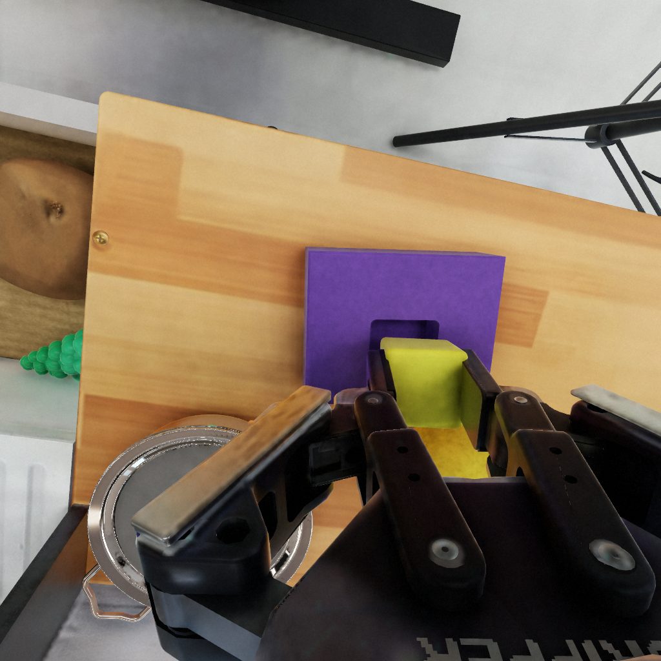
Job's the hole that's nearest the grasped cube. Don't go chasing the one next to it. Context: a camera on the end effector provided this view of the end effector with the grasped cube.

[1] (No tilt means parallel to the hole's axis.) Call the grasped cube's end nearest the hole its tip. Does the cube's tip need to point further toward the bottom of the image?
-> No

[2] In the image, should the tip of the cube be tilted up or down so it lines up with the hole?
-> up

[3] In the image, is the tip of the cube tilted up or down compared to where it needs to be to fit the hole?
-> down

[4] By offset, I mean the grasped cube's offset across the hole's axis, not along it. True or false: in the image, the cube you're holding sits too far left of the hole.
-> False

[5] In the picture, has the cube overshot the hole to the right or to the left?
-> It has overshot to the right.

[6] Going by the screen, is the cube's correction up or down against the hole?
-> The correction is up on the screen.

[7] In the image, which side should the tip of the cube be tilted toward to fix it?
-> Left

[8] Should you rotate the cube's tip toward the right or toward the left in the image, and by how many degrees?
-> Toward the left, 8°

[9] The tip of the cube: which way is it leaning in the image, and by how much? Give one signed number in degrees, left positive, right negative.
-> -8°
